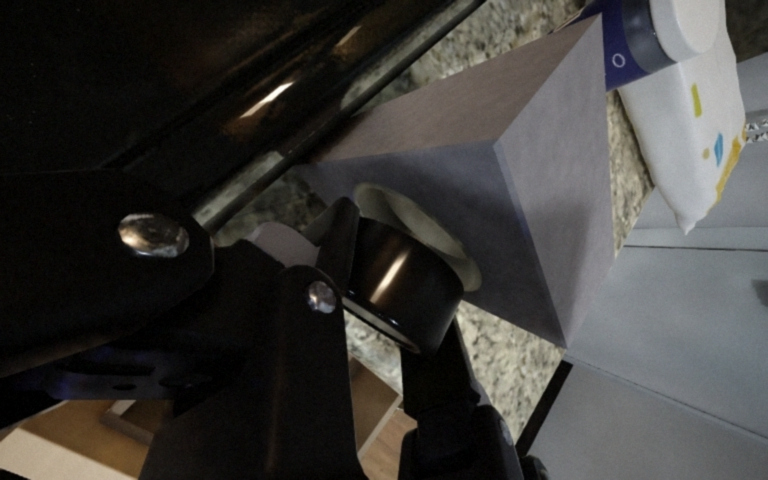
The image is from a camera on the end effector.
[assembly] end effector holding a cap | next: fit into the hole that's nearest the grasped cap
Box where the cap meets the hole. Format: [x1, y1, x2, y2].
[290, 120, 530, 360]
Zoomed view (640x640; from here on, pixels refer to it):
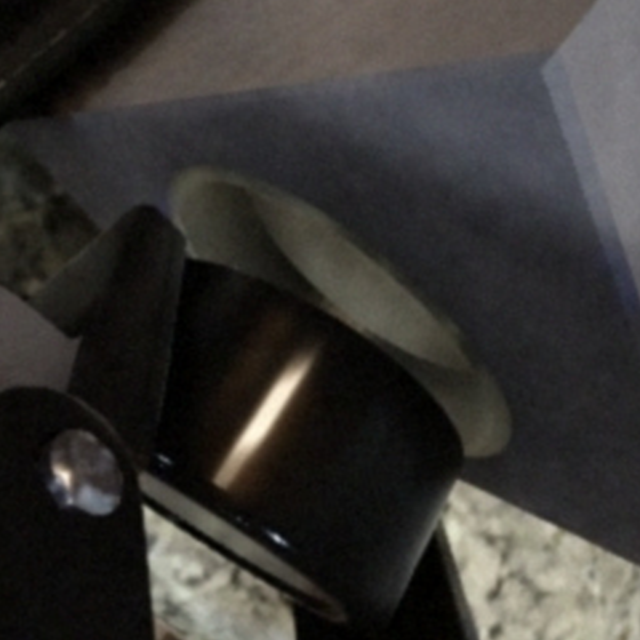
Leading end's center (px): [290, 379]
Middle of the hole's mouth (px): [322, 324]
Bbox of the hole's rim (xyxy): [180, 181, 491, 446]
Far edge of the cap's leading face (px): [261, 416]
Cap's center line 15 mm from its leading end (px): [228, 482]
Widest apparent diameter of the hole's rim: 387 px
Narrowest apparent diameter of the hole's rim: 127 px
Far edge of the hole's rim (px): [293, 361]
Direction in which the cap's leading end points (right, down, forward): [0.51, -0.78, 0.36]
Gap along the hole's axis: 9.2 mm
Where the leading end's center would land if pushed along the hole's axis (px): [334, 325]
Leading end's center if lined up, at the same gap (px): [279, 376]

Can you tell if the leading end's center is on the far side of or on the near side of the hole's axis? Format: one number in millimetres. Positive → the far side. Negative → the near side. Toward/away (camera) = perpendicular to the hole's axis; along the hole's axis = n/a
-2.7

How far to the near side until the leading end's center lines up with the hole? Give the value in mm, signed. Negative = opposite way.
-2.7

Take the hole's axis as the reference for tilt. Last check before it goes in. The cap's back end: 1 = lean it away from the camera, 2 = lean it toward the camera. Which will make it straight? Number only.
1

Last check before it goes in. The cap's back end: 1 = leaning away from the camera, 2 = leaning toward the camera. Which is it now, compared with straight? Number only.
2

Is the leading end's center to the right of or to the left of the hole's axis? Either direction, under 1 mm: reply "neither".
Right

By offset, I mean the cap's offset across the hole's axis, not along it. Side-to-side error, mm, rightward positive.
1.3 mm

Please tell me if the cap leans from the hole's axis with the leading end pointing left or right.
Left
